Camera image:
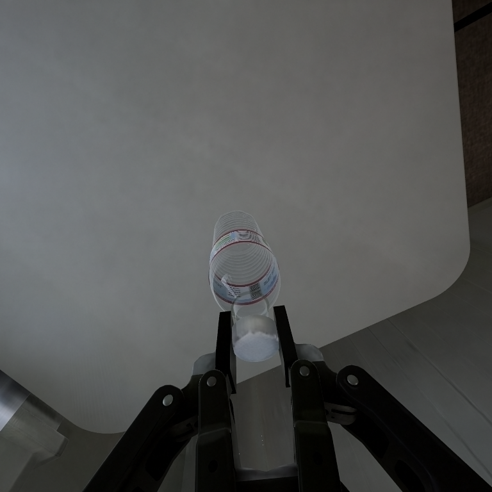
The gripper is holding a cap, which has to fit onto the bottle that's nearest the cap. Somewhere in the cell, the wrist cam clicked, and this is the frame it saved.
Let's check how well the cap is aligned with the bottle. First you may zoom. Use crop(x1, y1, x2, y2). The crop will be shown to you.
crop(220, 260, 320, 360)
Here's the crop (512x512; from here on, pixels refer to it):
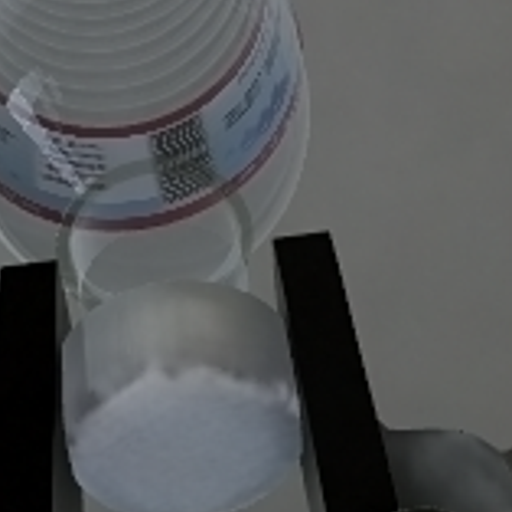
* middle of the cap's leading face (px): (176, 363)
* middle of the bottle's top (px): (164, 294)
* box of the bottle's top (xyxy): [79, 223, 249, 362]
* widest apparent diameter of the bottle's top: 171 px
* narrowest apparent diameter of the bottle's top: 137 px
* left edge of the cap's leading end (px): (58, 380)
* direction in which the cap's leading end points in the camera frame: [-0.05, -0.49, 0.87]
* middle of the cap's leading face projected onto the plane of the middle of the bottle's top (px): (161, 281)
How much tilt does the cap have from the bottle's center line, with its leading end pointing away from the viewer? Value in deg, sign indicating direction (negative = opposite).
-7
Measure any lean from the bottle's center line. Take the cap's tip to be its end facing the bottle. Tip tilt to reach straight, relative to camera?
7° away from the camera.
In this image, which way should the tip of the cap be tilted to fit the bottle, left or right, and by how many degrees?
Left, 4 degrees
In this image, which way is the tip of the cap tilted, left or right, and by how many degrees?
Right, 4 degrees
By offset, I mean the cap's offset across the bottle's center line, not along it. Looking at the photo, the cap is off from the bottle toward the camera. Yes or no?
Yes
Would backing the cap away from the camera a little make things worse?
No
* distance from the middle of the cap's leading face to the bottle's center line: 2.1 mm
